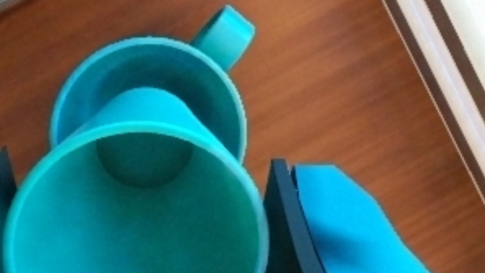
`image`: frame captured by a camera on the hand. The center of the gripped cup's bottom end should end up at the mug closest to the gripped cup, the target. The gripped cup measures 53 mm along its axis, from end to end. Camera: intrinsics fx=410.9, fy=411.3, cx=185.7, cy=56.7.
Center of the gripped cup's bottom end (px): (145, 138)
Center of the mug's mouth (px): (149, 136)
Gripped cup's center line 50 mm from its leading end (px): (139, 240)
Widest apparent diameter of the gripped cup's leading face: 106 px
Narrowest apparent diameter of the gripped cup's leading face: 101 px
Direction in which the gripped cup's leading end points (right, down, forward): [-0.08, -0.14, 0.99]
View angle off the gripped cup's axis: 19°
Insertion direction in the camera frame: [-0.07, -0.06, 1.00]

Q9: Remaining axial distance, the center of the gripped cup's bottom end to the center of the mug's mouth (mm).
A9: Unclear from nearly end-on: probably 0 to 8 mm. A side view would settle it.
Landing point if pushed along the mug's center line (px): (146, 134)
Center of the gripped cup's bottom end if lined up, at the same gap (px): (149, 140)

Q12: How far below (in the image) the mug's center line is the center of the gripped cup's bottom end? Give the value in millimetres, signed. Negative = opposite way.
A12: -0.5

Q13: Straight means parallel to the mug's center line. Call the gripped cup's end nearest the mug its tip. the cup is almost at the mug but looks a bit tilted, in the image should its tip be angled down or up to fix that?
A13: its tip should be angled down.

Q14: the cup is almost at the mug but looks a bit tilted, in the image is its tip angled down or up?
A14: its tip is angled up.
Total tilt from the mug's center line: 4°
